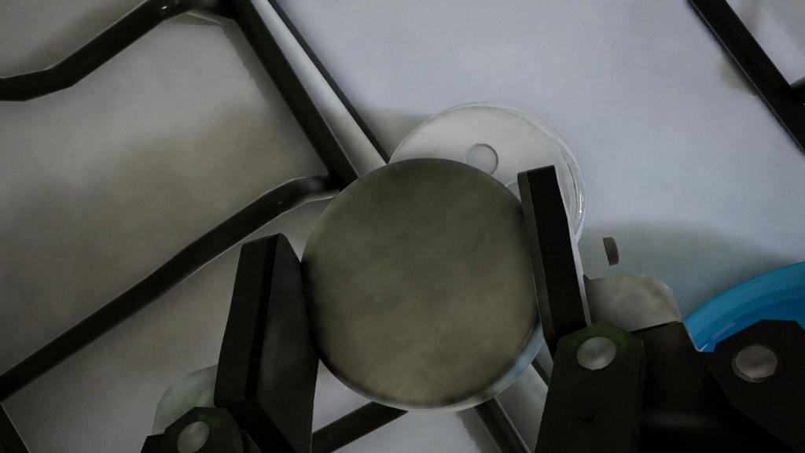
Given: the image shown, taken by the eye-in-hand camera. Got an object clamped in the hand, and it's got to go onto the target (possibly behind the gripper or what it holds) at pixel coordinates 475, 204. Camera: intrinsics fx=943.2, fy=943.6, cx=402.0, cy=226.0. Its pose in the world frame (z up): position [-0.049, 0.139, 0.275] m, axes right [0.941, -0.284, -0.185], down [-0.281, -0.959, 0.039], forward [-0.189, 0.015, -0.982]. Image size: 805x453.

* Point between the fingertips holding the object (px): (412, 232)
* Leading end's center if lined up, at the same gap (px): (469, 205)
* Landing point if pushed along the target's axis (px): (441, 287)
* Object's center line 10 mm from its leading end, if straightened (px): (425, 298)

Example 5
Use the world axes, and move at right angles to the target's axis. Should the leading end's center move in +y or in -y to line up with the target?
+y

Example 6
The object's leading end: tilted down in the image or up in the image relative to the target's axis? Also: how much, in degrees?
16° down

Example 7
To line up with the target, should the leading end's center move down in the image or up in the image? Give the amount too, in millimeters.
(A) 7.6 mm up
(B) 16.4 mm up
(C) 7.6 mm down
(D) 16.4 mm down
B

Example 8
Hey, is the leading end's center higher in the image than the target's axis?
No

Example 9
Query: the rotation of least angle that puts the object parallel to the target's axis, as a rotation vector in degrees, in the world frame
[17, -1, 0]

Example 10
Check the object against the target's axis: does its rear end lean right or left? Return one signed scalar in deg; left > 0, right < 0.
4

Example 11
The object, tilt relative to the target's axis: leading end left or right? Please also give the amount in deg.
4° right

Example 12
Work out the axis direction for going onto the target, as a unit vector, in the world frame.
[0.00, 0.00, -1.00]
